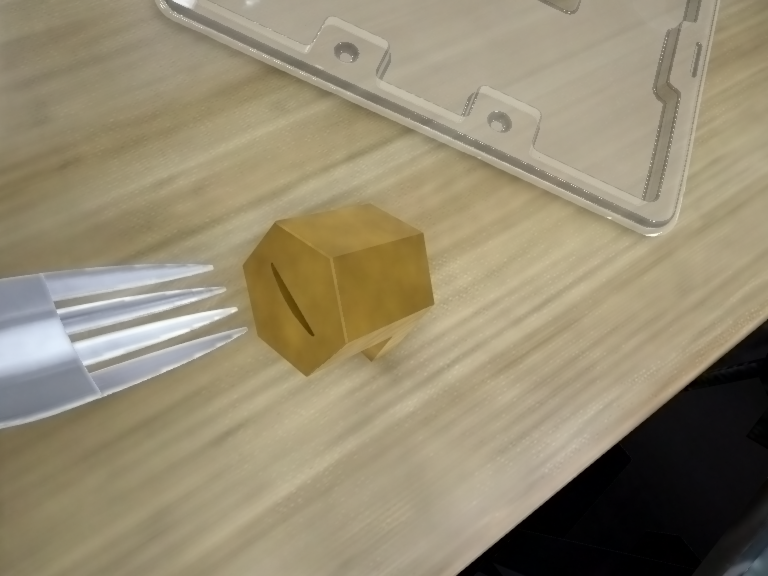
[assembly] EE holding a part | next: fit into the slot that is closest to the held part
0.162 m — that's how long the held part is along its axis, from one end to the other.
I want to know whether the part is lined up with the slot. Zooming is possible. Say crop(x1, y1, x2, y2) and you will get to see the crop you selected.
crop(20, 60, 430, 470)
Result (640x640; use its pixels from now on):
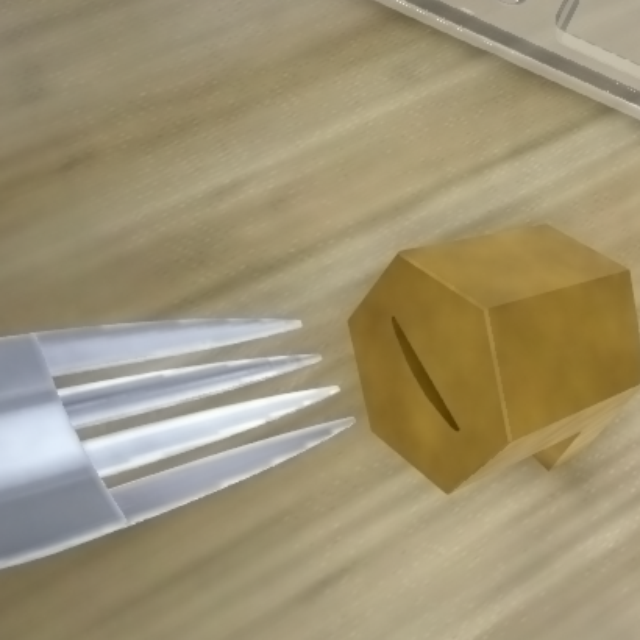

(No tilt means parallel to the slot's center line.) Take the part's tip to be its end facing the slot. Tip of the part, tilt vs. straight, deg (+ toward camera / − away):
-3.4°

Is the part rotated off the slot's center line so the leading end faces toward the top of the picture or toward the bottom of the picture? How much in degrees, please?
Down, 1.9°

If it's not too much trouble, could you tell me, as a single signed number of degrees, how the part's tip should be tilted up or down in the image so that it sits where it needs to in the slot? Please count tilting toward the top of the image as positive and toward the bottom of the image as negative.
+1.9°

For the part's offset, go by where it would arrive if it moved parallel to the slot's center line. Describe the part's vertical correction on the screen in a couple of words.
Move it down

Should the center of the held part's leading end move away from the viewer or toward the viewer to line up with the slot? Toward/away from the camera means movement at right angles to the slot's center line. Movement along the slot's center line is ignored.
Away
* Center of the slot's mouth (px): x=421, y=376
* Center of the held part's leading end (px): x=330, y=371
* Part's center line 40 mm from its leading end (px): x=36, y=445
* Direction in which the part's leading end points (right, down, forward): [0.61, -0.19, 0.77]
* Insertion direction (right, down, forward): [0.64, -0.24, 0.73]
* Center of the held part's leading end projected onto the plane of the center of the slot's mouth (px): x=433, y=341
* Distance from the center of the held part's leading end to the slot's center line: 8.0 mm
